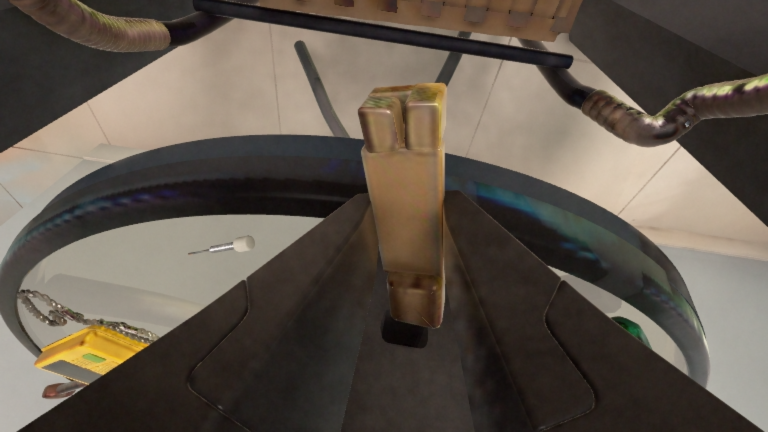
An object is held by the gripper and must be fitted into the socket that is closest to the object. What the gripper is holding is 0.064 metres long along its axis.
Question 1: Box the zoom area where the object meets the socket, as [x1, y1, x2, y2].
[320, 42, 710, 432]
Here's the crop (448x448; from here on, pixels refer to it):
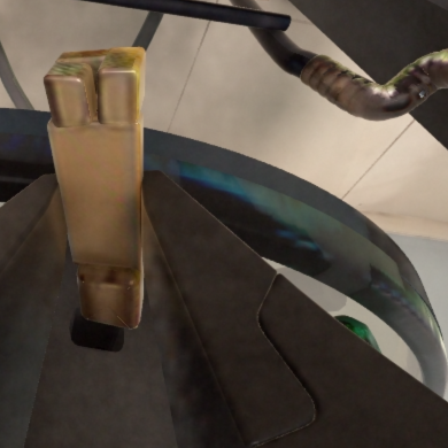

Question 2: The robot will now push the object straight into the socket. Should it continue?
Not yet. Tilt the object's rear end 12.7° right, pivoting on its leading end. Shift the object 3 mm left and 10 mm to the far side. Then guide it straight in.

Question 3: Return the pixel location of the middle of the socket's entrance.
(96, 327)

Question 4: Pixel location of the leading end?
(113, 309)

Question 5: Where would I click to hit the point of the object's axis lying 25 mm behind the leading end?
(107, 241)

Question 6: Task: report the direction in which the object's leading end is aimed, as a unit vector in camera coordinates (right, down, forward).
[0.12, 0.76, 0.63]

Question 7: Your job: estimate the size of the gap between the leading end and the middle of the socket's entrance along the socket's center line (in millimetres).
31

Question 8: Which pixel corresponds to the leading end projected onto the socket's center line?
(111, 275)

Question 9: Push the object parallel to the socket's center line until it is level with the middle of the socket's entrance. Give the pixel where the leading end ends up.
(97, 358)

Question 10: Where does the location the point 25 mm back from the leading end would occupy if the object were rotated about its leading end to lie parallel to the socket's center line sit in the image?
(132, 248)
